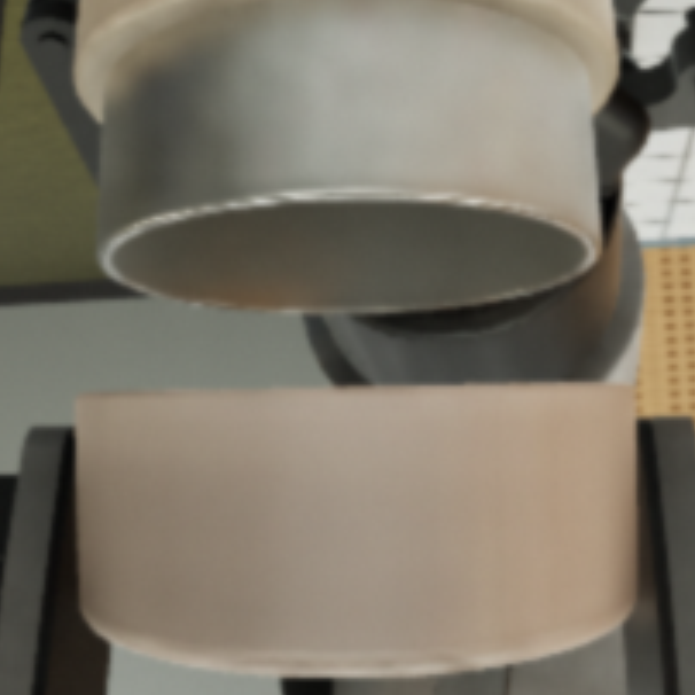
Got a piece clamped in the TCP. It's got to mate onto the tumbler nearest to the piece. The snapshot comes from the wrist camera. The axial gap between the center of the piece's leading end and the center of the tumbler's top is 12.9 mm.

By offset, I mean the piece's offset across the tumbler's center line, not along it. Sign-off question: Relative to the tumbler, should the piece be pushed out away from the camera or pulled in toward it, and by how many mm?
In toward the camera, 5.9 mm

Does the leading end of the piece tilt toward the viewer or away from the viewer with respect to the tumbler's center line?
toward
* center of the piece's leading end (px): (354, 390)
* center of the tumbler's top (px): (349, 269)
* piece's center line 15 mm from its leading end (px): (357, 519)
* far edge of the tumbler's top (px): (350, 316)
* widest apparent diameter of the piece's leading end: 557 px
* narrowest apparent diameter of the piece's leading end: 5 px
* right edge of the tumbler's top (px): (598, 265)
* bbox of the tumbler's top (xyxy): [96, 196, 604, 315]
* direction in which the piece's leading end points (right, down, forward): [-0.02, -1.00, 0.09]
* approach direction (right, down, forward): [-0.02, -0.98, 0.20]
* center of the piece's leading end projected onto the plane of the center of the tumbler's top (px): (353, 280)
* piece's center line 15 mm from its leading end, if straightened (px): (356, 520)
